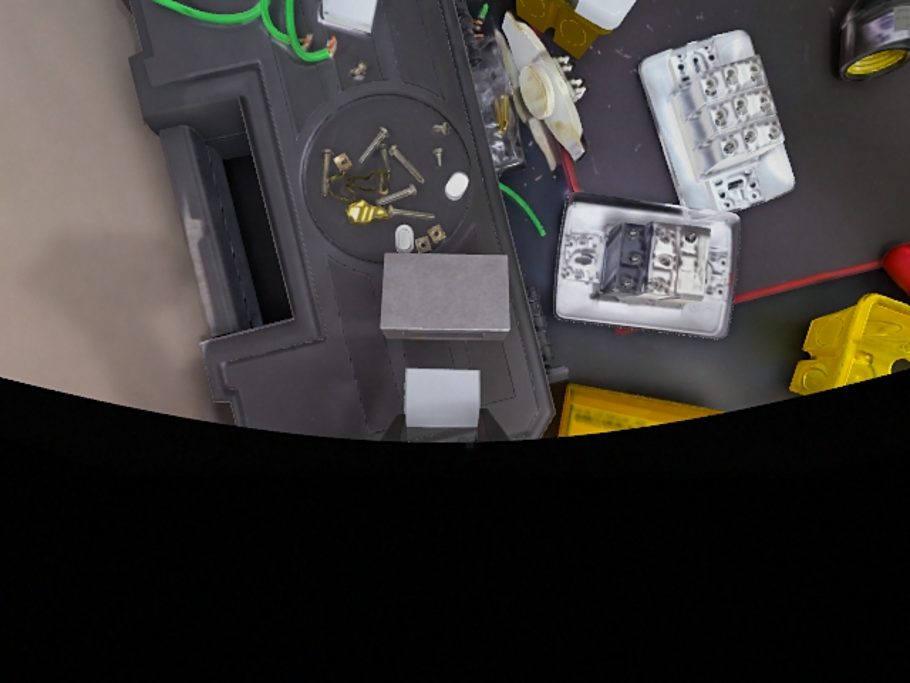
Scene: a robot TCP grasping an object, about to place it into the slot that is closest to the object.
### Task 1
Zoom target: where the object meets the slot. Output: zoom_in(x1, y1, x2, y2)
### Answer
zoom_in(360, 280, 530, 450)
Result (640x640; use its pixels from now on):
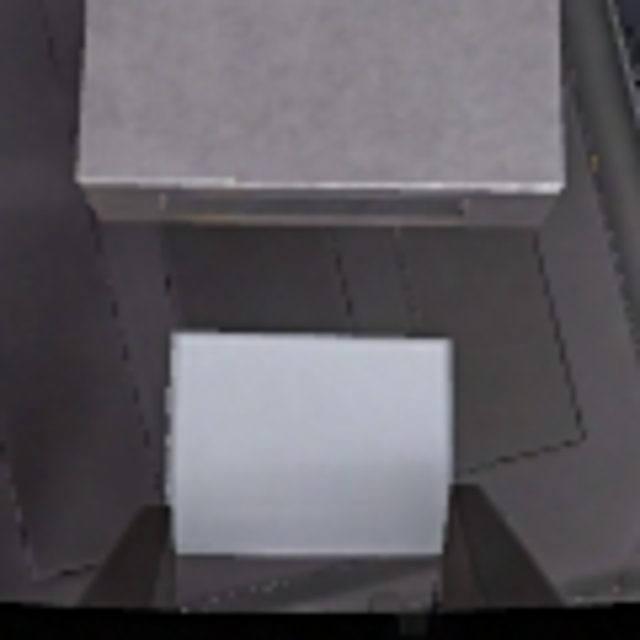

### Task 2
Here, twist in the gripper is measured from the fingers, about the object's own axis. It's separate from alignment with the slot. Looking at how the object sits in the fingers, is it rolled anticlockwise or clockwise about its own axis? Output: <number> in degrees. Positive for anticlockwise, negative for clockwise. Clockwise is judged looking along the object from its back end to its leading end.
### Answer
-7

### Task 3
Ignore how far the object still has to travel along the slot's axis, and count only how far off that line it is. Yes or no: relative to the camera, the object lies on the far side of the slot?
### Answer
No

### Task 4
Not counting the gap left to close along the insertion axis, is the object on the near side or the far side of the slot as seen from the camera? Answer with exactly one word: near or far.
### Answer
near

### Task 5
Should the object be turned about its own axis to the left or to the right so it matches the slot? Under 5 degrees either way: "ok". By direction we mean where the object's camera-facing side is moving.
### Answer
left
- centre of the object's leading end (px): (312, 338)
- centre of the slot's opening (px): (314, 206)
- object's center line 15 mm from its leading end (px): (311, 492)
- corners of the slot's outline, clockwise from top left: (159, 195), (468, 200), (461, 217), (165, 213)
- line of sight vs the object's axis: 79 degrees
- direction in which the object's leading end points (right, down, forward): [0.00, -0.96, 0.26]

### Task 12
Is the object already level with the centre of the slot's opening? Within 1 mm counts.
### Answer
no
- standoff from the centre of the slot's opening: 14.7 mm
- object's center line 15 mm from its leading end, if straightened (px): (309, 492)
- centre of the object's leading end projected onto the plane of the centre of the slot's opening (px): (314, 194)
